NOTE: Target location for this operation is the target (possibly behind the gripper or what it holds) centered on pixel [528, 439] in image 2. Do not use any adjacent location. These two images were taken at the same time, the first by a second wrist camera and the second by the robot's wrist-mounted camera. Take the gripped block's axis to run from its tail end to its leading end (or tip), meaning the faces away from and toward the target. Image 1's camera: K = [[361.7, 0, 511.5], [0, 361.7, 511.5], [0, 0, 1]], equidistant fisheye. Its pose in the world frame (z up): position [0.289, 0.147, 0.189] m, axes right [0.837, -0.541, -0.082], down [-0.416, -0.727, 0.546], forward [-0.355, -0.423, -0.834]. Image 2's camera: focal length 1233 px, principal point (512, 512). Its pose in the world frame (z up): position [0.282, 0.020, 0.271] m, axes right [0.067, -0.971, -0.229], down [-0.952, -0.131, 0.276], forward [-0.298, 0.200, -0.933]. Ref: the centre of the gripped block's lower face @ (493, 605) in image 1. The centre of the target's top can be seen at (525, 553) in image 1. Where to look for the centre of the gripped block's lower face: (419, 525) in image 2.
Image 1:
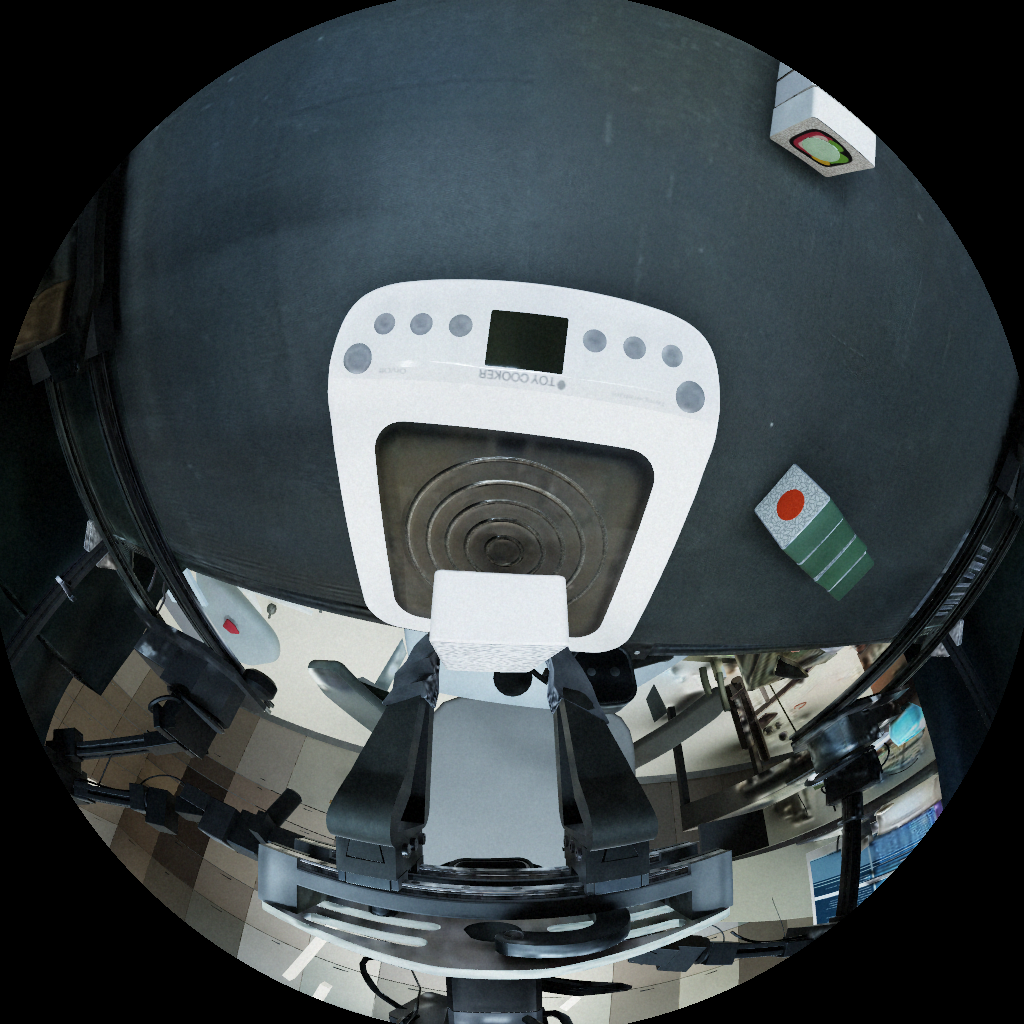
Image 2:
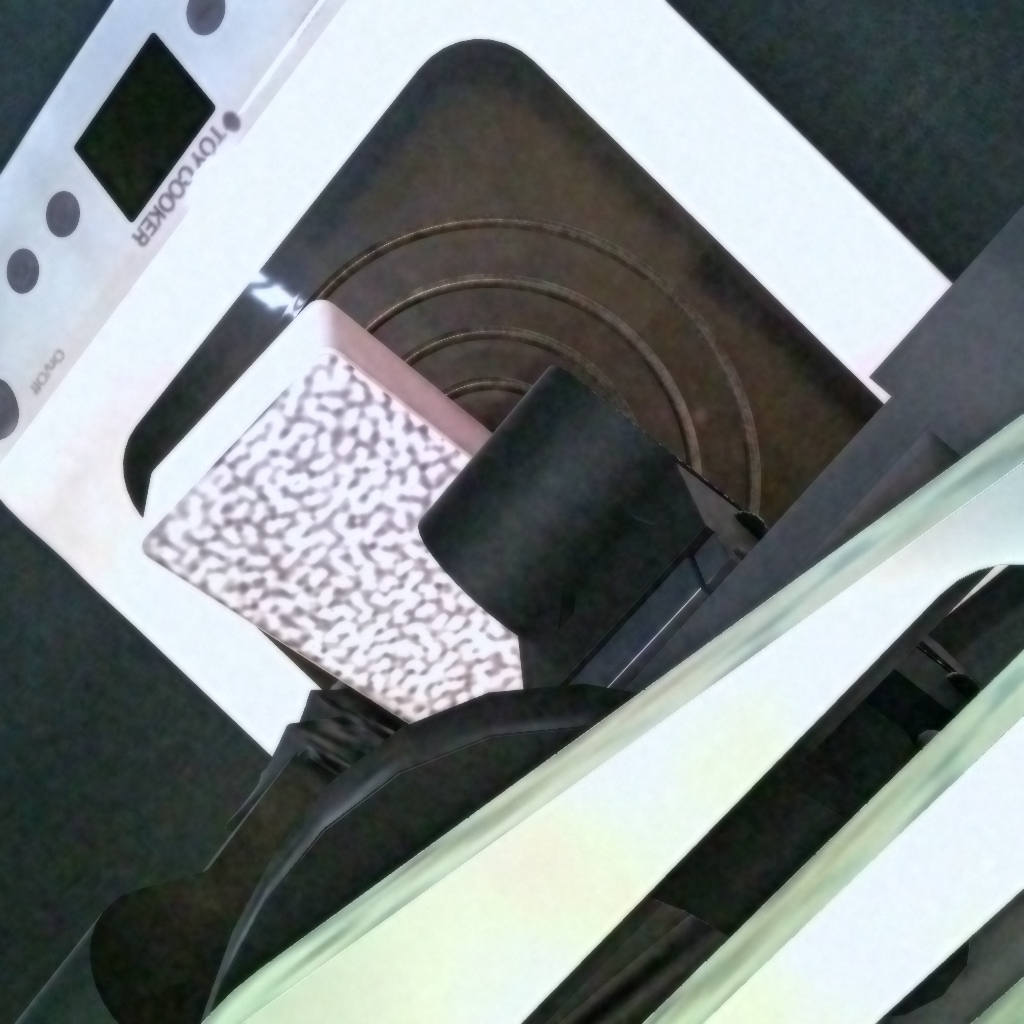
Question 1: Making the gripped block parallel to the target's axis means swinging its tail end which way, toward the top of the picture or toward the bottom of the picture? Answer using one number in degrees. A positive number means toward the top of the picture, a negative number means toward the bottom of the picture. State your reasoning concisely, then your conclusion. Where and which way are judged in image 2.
Leading end at (419, 525)
20 mm back along its center line: (434, 593)
If it were straight, that would be at (375, 567)
The difference has a component of 27.1 px toward the bottom of the picture
At about 6.87 px/mm, that's 27.1 / 6.87 = 3.9 mm
Its tail end leans asin(3.9 / 20) = 11° that way, so its leading end points toward the top of the picture
Answer: 11

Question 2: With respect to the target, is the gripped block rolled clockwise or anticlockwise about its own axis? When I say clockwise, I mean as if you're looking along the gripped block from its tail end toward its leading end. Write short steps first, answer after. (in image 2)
Across its leading end, its midline runs from (339, 608) to (502, 438)
Matched to the target, that would run from (342, 610) to (499, 436)
So it's rolled about 2° clockwise
Answer: Clockwise

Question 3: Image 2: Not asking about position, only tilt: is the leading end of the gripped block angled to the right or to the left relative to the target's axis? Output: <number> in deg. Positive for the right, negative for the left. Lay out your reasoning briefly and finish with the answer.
Leading end at (419, 525)
20 mm back along its center line: (434, 593)
If it were straight, that would be at (375, 567)
The difference has a component of 54.6 px to the right
At about 6.97 px/mm, that's 54.6 / 6.97 = 7.8 mm
Its tail end leans asin(7.8 / 20) = 23° that way, so its leading end points to the left
Answer: -23

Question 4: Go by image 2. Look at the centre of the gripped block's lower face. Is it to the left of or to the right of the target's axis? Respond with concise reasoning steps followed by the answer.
Leading end at (419, 525), target at (528, 439)
Gap along the axis ≈ 35.4 mm
Pushed straight on, it lands at (478, 468)
Its miss has a component of 50.4 px to the left
Scale that way ≈ 5.49 px/mm
Offset = 50.4 / 5.49 = 9.2 mm
Answer: Left

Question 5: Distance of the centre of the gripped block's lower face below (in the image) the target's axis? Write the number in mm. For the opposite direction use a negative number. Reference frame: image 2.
5.8

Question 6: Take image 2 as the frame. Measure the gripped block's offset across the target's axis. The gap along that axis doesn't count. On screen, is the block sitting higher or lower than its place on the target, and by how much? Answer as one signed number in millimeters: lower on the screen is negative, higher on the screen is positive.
-5.8 mm
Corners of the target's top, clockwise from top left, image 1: (368, 380), (720, 427), (621, 656), (398, 628)
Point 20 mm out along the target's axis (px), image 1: (523, 585)
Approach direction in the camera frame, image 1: [0.08, -0.55, 0.83]
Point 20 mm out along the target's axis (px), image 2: (501, 467)
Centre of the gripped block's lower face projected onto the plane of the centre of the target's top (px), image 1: (503, 545)

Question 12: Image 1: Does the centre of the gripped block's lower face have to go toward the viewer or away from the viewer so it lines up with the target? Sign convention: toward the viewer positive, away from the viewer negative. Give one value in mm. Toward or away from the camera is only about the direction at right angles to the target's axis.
-2.9

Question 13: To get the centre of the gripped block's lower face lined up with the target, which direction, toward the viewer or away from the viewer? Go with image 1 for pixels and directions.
Away

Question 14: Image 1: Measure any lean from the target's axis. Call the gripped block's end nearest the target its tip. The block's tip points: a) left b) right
a

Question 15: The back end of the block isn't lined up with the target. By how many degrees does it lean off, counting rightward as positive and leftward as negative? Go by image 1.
+7°
